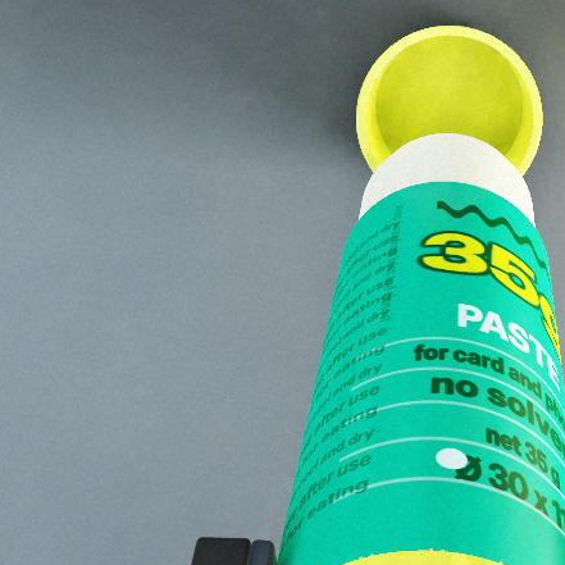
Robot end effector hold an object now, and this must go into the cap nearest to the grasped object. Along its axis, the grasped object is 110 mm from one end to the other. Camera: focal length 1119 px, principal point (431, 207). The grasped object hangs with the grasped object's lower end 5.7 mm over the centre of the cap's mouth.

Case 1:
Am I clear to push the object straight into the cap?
No. Swing the object's rear end 17 degrees toward the top of the picture, pivoting on its leading end. Shift the object 12.8 mm toward the top of the picture. Then guide it straight in.
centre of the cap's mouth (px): (449, 120)
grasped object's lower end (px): (447, 202)
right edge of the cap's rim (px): (534, 120)
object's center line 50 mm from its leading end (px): (440, 383)
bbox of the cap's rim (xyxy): [364, 34, 533, 203]
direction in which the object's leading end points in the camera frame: [0.03, -0.44, 0.90]
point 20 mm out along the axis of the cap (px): (449, 132)
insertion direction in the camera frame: [0.01, -0.17, 0.99]
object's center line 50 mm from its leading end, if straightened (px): (447, 271)
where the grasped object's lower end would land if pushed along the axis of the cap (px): (447, 197)
